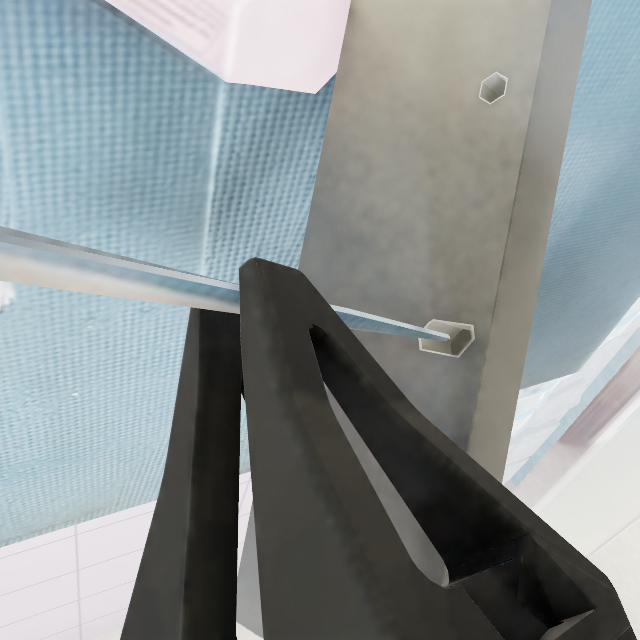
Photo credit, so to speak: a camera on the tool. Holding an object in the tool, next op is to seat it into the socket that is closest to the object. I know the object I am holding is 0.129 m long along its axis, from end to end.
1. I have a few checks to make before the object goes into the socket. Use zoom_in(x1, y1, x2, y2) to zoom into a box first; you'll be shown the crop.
zoom_in(320, 250, 500, 430)
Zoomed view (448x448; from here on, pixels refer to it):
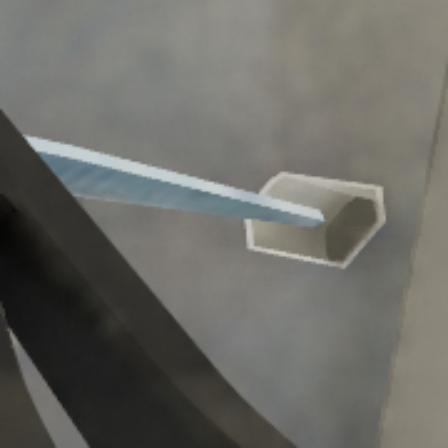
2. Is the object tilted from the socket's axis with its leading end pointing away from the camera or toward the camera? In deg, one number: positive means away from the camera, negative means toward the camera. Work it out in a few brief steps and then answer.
Leading end at (286, 213)
30 mm back along its center line: (139, 185)
If it were straight, that would be at (116, 171)
The difference has a component of 24.6 px toward the camera
At about 8.51 px/mm, that's 24.6 / 8.51 = 2.9 mm
Its back end leans asin(2.9 / 30) = 6° that way, so its leading end points away from the camera
Answer: 6
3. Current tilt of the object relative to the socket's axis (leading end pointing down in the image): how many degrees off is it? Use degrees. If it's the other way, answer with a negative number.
-1
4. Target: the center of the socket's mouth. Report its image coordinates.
(312, 219)
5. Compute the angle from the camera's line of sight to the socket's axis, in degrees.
32 degrees
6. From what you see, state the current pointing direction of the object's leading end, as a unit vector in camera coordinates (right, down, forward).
[0.58, 0.11, 0.80]
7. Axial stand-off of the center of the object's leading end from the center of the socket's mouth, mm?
5.5 mm
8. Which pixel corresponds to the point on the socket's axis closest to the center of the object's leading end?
(286, 212)
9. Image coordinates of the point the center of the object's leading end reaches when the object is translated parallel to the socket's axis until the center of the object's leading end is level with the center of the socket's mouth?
(313, 220)
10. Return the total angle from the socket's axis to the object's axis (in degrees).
6 degrees
